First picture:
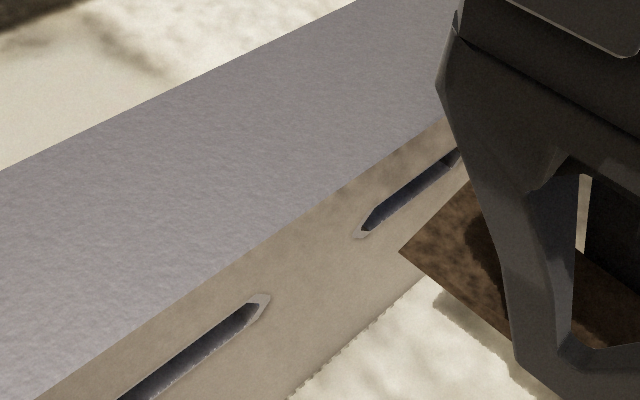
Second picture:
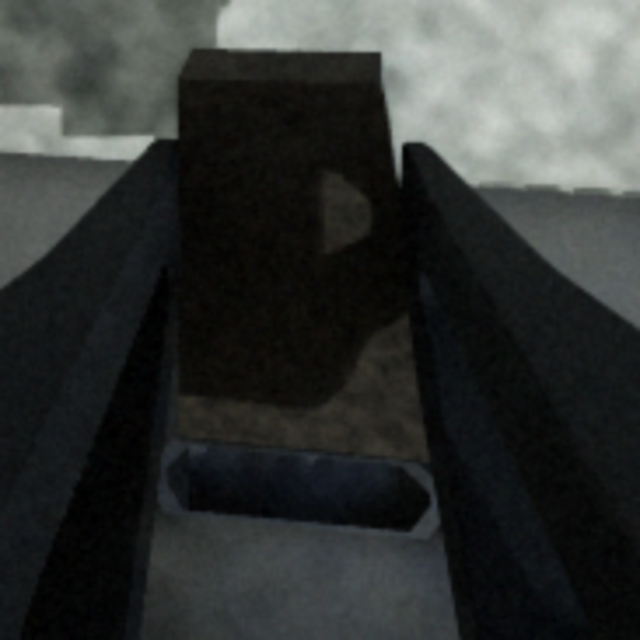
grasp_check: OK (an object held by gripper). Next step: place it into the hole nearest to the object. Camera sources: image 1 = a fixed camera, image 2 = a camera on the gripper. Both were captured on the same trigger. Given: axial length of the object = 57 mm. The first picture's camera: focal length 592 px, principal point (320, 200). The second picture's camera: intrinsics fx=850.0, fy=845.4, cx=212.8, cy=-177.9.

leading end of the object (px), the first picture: (439, 209)
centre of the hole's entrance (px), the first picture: (415, 187)
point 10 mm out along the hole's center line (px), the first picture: (449, 212)
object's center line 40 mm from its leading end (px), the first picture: (589, 329)
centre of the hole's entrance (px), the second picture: (297, 487)
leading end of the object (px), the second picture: (303, 446)
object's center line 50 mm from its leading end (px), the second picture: (287, 111)
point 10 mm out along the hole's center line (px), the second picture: (301, 439)
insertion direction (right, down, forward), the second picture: [-0.02, 0.93, 0.36]
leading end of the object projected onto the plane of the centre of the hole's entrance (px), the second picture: (299, 482)
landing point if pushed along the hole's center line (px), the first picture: (413, 190)

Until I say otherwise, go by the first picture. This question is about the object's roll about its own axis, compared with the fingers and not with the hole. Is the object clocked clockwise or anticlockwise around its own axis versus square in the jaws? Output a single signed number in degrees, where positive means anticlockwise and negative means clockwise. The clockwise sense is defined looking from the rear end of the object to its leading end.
-6

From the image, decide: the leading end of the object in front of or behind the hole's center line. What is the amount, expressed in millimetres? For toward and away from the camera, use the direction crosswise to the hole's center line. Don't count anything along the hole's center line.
behind, 0.3 mm

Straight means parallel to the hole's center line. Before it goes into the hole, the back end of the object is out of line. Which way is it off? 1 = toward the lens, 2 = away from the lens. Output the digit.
2

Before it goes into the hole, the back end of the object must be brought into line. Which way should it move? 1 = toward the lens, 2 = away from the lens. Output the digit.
1

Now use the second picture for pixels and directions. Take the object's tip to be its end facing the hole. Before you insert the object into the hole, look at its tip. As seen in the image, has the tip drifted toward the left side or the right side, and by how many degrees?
The right side, 6 degrees

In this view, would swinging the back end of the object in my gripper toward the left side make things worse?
Yes
